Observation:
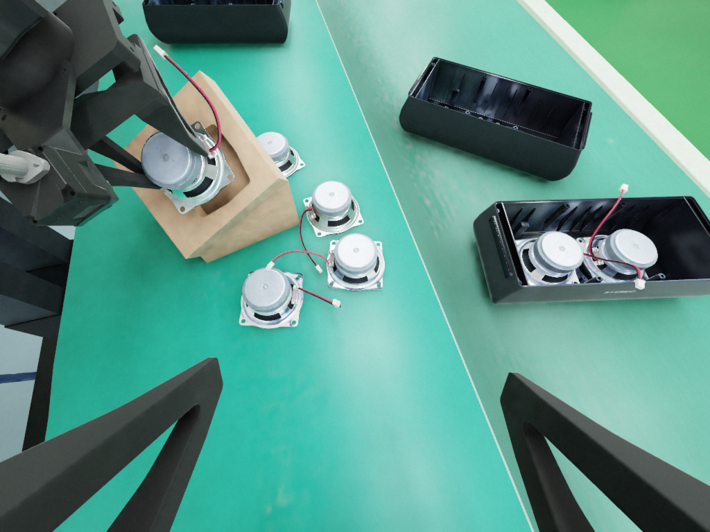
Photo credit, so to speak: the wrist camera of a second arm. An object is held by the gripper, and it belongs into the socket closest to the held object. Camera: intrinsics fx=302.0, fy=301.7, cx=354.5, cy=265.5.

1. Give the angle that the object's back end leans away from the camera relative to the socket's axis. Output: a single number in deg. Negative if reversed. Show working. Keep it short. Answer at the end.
Leading end at [192, 169]
50 mm back along its center line: [151, 152]
If it were straight, that would be at [146, 157]
The difference has a component of 4.0 px closer to the camera
At about 1.2 px/mm, that's 4.0 / 1.2 = 3.3 mm
Its back end leans asin(3.3 / 50) = 4° that way, so its leading end points farther from the camera
Final answer: -4
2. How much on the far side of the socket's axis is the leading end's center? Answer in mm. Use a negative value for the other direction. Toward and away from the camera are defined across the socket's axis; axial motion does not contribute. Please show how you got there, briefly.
Leading end at [192, 169], socket at [207, 172]
Gap along the axis ≈ 17.4 mm
Pushed straight in, it lands at [204, 172]
Its miss has a component of 3.3 px farther from the camera
Scale that way ≈ 0.96 px/mm
Offset = 3.3 / 0.96 = 3.4 mm
Final answer: +3.4
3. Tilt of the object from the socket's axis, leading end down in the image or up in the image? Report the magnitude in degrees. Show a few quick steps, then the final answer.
Leading end at [192, 169]
50 mm back along its center line: [151, 152]
If it were straight, that would be at [146, 157]
The difference has a component of 7.0 px up in the image
At about 1.36 px/mm, that's 7.0 / 1.36 = 5.1 mm
Its back end leans asin(5.1 / 50) = 6° that way, so its leading end points down in the image
Final answer: down, 6 degrees
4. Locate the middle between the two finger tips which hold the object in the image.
[181, 167]
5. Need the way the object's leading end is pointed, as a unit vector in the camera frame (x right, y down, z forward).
[0.07, -0.06, 1.00]
